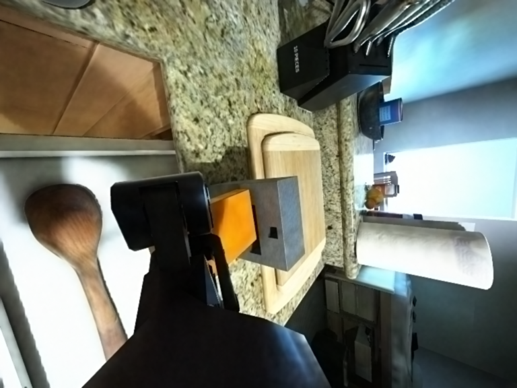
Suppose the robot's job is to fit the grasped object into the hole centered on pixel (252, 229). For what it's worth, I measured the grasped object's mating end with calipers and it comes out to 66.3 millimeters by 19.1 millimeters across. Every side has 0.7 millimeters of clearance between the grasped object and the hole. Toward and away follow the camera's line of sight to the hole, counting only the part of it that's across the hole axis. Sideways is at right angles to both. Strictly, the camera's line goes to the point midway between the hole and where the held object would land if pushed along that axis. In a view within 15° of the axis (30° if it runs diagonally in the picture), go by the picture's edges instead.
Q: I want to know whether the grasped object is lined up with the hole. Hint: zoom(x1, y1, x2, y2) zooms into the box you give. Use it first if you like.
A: zoom(140, 130, 310, 300)
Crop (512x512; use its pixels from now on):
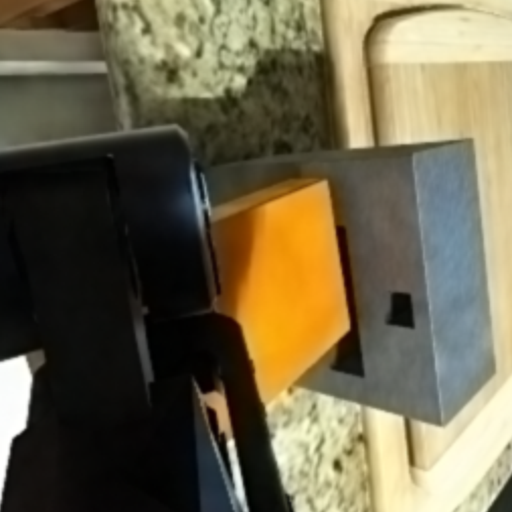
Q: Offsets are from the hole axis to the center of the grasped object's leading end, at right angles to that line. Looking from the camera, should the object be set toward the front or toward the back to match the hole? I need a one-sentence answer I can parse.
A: It should be set toward the back.
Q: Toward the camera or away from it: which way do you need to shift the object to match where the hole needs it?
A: Away
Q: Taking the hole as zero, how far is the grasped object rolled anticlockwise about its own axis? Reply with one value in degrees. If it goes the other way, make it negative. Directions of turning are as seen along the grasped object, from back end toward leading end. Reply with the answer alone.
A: -2
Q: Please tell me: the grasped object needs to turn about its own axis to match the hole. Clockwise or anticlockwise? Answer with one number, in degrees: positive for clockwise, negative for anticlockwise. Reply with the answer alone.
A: -2
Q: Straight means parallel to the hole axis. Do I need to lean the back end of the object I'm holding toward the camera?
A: No.
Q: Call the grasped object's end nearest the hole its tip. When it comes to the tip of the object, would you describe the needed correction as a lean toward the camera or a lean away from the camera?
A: Toward
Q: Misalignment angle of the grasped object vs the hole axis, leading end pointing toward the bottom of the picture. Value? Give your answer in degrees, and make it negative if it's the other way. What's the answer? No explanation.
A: -7
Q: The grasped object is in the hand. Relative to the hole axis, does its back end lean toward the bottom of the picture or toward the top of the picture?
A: Down
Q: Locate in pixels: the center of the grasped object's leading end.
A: [321, 254]
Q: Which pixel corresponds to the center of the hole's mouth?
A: [337, 300]
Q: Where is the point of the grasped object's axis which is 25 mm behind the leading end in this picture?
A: [285, 277]
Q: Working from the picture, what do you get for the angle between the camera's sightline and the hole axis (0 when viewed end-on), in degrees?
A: 45
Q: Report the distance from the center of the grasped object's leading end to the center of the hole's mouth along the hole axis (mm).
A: 8.5
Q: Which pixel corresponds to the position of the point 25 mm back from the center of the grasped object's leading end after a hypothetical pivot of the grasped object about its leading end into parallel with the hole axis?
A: [278, 272]
